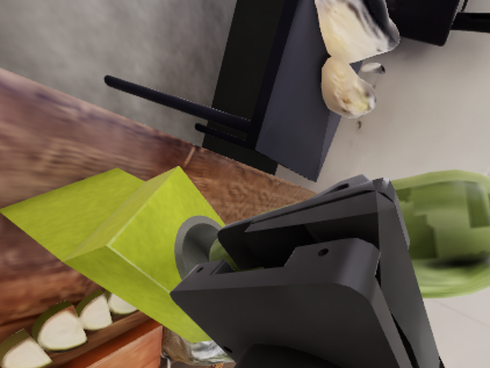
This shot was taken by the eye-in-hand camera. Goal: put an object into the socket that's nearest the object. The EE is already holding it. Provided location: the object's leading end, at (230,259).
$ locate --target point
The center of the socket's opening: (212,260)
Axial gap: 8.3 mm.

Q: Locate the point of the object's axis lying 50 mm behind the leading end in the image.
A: (274,254)
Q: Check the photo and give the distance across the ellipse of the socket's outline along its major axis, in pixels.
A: 77 px
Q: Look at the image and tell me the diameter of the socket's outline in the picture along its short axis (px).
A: 50 px
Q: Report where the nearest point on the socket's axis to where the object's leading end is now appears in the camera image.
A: (220,257)
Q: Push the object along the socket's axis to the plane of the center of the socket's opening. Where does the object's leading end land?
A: (222,261)
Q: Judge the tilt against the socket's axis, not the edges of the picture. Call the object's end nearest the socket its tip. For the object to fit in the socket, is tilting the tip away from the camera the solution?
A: No
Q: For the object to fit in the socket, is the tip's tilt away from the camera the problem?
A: Yes
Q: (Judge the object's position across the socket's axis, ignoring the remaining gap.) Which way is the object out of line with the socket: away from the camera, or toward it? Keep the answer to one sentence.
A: It is out of line away from the camera.
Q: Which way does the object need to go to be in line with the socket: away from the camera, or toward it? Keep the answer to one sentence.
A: It needs to go toward the camera.
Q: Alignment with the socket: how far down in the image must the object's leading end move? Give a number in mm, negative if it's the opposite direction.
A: -3.7
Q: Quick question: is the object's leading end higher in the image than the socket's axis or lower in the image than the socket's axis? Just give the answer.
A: lower
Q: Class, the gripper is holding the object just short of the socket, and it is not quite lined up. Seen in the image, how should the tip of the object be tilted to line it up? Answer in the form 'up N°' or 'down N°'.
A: down 5.3°
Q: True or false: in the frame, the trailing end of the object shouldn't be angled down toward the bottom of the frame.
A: True
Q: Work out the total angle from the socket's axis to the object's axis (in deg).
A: 17.7 deg
